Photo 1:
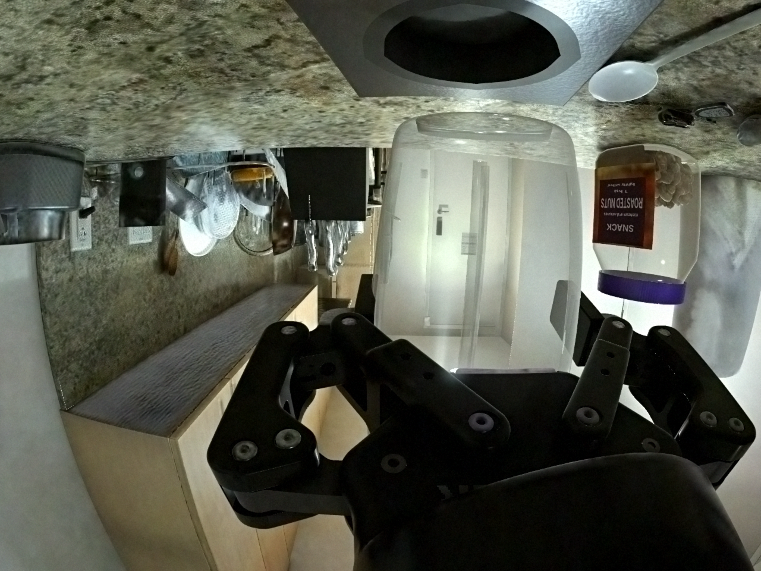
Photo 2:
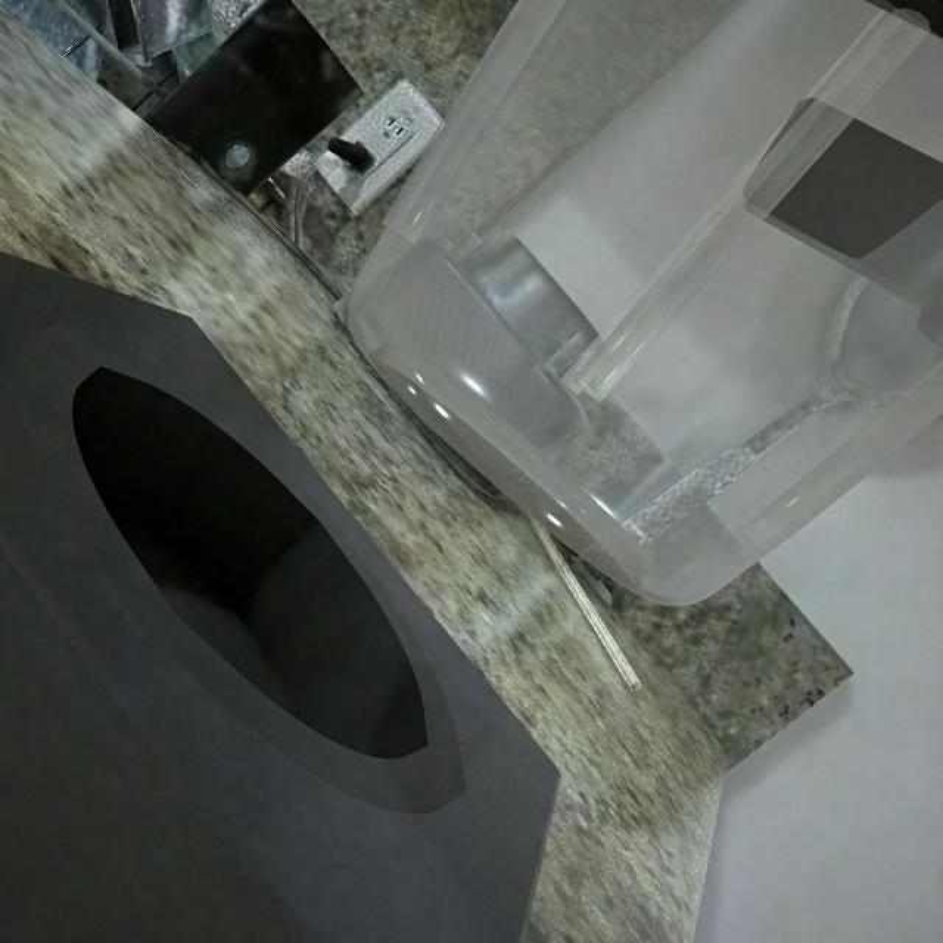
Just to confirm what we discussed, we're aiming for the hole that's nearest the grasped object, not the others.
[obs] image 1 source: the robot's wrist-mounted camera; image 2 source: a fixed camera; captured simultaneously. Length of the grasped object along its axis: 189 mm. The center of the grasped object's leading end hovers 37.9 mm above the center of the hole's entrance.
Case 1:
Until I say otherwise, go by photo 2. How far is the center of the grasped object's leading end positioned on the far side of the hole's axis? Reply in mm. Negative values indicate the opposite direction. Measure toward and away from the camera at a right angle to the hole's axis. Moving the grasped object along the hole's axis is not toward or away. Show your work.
Photo 2: leading end at (502, 470), hole at (265, 556)
Photo 1: leading end at (484, 122), hole at (471, 51)
Let g be the gap along the axis, d the offset away from photo 2's camera, and s the offset downward in photo 2
s ≈ 13.5 mm
In photo 2 it looks 34.1 mm out along the axis: 0.95 g + 0.31 d - 0.01 s = 34.1
In photo 1 it looks 4.5 mm across the axis (right is positive): -1.0 d - 0.06 s = 4.5
Solving: g = 37.8 mm, d = -5.3 mm
Answer: -5.3
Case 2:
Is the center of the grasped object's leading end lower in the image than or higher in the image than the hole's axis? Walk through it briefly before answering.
Leading end at (502, 470), hole at (265, 556)
Gap along the axis ≈ 37.9 mm
Pushed straight in, it lands at (313, 630)
Its miss has a component of 87.3 px down in the image
Scale that way ≈ 6.47 px/mm
Offset = 87.3 / 6.47 = 13.5 mm
Answer: lower
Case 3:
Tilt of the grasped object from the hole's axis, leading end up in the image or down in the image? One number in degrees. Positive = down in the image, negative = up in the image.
8
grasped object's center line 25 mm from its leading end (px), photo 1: (482, 187)
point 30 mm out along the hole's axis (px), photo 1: (472, 113)
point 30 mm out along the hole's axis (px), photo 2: (408, 433)
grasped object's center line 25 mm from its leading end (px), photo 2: (616, 341)
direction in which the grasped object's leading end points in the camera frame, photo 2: [-0.65, 0.75, 0.10]
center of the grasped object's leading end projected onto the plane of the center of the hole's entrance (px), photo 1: (482, 37)
